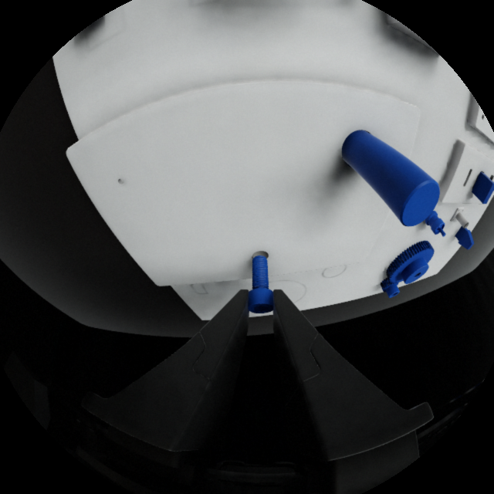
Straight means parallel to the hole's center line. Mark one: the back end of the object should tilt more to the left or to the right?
right
